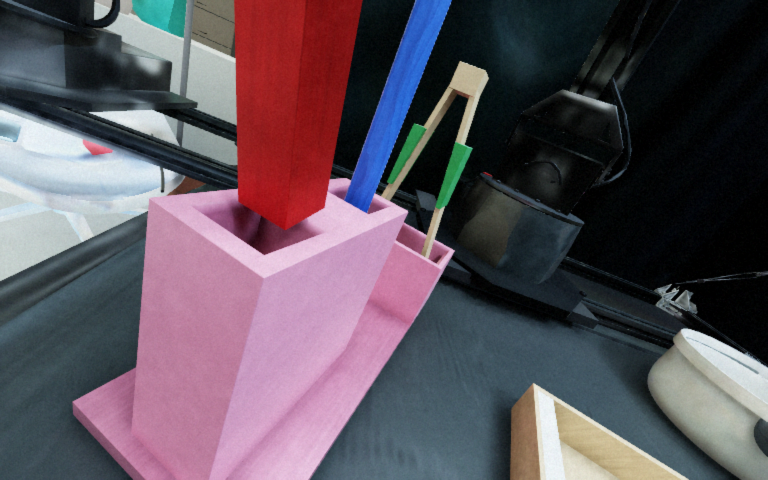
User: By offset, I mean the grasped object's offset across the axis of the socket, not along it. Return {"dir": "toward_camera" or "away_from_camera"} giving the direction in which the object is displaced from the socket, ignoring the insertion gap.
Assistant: {"dir": "away_from_camera"}
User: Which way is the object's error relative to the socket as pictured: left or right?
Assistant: Right
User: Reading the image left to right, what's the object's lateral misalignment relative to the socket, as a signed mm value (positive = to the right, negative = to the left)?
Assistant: +3 mm
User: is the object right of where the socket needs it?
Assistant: yes
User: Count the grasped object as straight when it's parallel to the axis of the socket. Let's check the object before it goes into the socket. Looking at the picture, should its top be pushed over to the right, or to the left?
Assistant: Right
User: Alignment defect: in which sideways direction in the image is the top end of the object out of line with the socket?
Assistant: Left
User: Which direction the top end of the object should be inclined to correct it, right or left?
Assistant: It should be inclined to the right.
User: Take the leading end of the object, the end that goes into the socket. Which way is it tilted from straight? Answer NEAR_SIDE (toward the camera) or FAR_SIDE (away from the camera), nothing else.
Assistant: FAR_SIDE
